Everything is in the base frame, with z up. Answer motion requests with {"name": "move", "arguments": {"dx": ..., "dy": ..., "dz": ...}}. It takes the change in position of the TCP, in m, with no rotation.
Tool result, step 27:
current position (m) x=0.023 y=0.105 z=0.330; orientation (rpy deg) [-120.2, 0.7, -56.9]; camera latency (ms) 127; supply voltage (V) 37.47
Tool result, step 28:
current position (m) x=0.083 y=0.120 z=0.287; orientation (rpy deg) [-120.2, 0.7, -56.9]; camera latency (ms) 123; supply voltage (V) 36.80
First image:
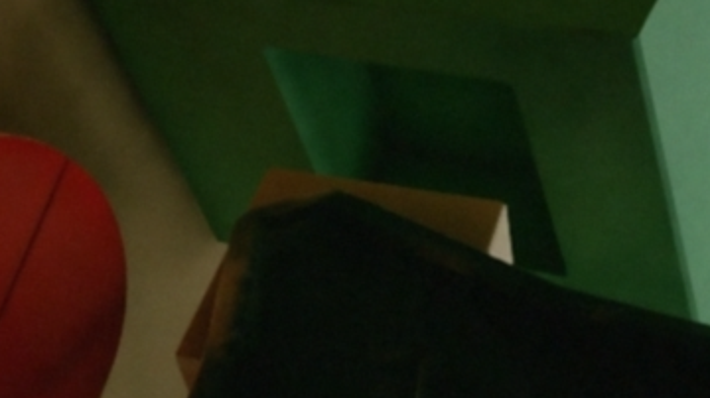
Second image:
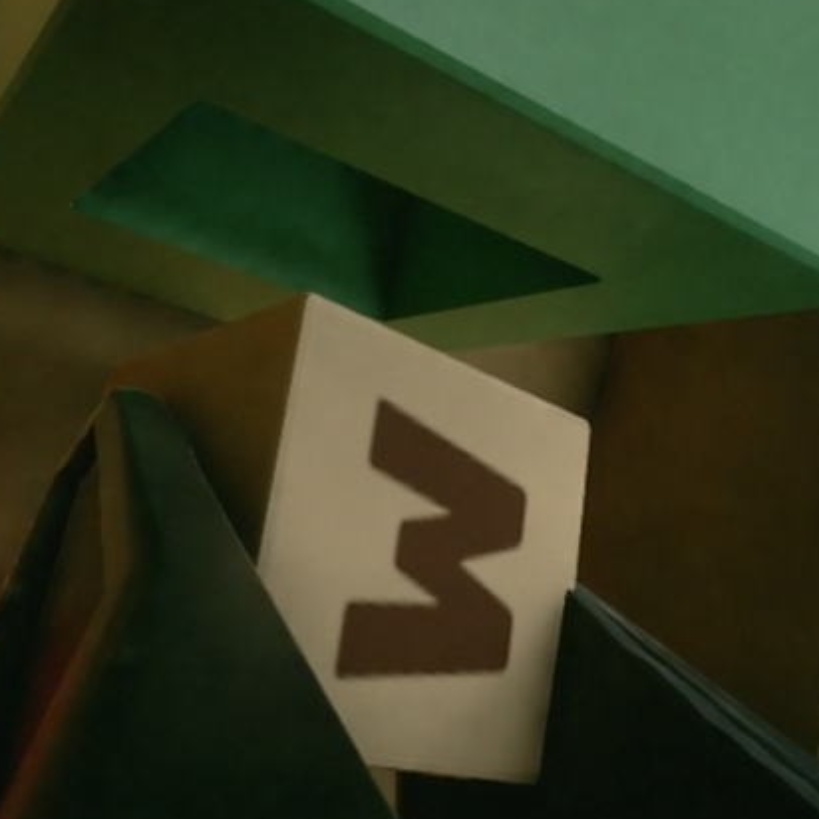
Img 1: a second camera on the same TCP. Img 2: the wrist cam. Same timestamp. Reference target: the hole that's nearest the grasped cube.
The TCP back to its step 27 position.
{"name": "move", "arguments": {"dx": -0.060, "dy": -0.015, "dz": 0.043}}
